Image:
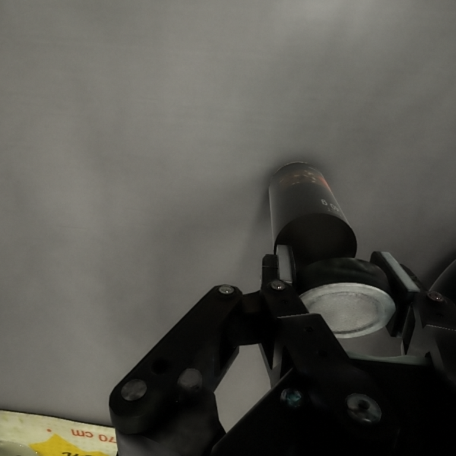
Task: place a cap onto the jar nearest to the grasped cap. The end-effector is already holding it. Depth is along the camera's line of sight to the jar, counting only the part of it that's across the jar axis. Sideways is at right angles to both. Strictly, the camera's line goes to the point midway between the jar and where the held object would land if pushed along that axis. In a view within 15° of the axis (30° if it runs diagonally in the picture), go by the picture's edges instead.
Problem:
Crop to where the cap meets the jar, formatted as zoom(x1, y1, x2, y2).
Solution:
zoom(200, 190, 400, 390)
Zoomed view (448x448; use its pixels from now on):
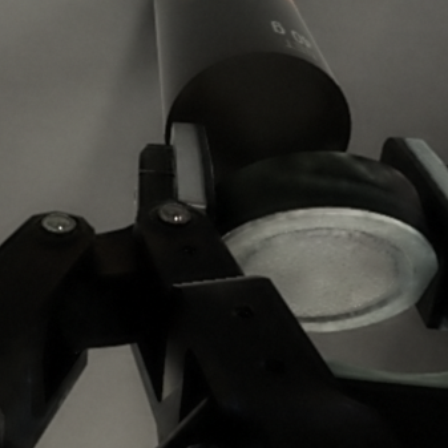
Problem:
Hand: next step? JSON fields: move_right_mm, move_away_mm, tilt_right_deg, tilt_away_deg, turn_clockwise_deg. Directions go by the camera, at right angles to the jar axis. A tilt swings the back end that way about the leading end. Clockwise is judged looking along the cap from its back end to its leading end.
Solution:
{"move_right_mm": -4.3, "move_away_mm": -5.1, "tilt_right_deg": 7, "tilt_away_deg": -17, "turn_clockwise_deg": 0}
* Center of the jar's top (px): [256, 134]
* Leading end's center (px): [305, 219]
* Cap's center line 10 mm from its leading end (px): [313, 265]
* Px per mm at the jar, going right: 4.7
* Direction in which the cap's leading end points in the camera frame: [0.08, -0.71, 0.70]
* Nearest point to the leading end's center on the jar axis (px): [276, 204]
